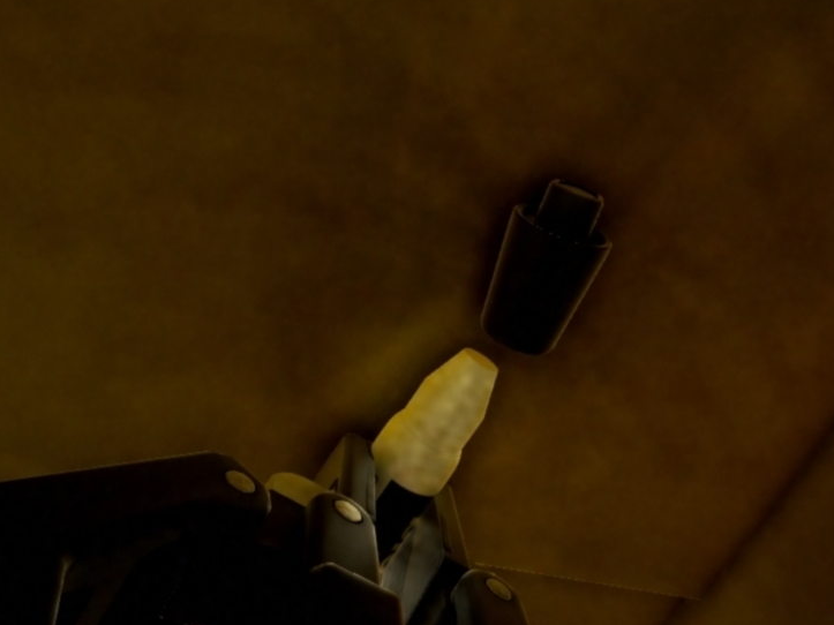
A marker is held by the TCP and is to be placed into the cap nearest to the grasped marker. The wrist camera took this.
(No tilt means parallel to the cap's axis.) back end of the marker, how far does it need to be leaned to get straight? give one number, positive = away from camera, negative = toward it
+13°

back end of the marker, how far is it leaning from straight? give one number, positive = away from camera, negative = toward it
-13°

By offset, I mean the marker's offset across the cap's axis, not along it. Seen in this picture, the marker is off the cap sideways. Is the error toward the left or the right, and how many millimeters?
Toward the left, 4.4 mm

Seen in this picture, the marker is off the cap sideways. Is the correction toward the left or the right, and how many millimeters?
Toward the right, 4.4 mm

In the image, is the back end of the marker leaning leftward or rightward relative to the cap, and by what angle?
Leftward, 12°

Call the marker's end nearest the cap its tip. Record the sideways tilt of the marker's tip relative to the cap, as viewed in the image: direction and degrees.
Right, 12°

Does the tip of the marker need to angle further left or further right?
Further left

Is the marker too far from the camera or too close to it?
Too close to the camera, by 1.7 mm.
